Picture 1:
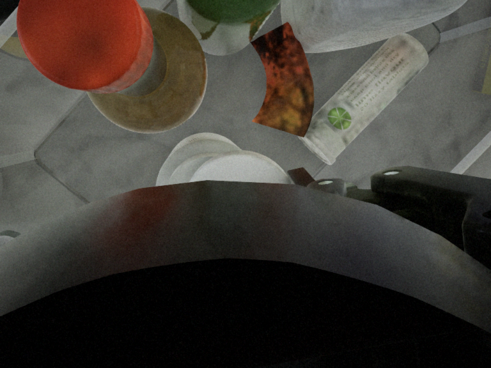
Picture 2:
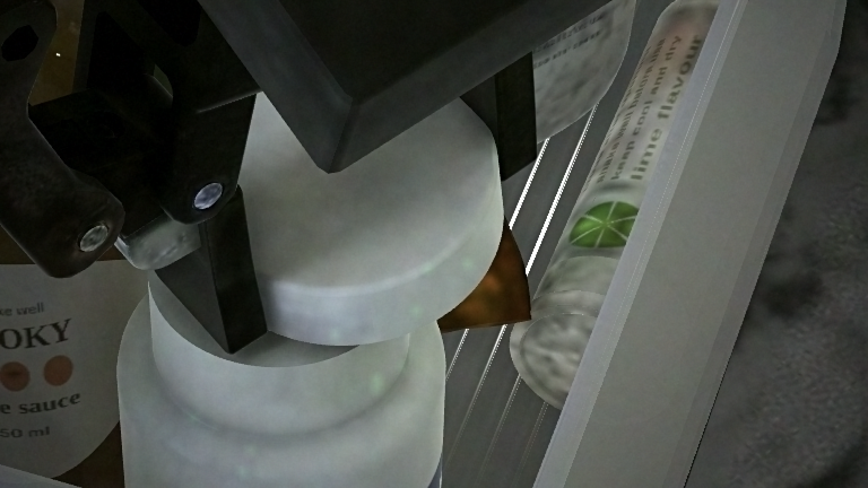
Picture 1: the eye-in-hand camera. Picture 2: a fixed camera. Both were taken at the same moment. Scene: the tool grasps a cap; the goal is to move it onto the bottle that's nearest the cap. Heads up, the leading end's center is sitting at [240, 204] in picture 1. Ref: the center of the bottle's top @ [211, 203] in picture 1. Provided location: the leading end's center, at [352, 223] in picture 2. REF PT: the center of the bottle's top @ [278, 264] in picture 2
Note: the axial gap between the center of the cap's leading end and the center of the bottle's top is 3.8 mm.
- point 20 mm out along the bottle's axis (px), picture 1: [212, 214]
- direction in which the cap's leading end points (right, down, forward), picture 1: [0.00, -0.19, 0.98]
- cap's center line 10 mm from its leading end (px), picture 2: [345, 183]
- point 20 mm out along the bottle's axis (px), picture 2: [276, 177]
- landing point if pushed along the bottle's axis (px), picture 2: [352, 239]
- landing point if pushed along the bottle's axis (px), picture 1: [239, 202]
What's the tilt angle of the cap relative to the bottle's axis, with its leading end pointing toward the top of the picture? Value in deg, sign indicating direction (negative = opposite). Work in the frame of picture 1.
1
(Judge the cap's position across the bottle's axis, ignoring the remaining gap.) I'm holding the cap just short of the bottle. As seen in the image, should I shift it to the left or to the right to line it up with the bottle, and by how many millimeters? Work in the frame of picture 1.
To the left, 12.3 mm
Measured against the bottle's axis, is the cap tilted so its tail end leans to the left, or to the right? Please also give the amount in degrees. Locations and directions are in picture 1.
left, 6 degrees
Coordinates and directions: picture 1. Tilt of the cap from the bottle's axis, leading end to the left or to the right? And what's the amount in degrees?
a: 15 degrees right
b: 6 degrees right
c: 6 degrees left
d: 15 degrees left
b
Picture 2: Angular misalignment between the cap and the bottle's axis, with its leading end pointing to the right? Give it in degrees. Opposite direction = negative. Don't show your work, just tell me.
5
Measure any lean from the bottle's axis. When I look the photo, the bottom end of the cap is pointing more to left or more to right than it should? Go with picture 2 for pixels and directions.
right
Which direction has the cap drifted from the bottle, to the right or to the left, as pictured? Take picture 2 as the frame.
It has drifted to the right.
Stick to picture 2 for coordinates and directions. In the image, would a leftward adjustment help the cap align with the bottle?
Yes
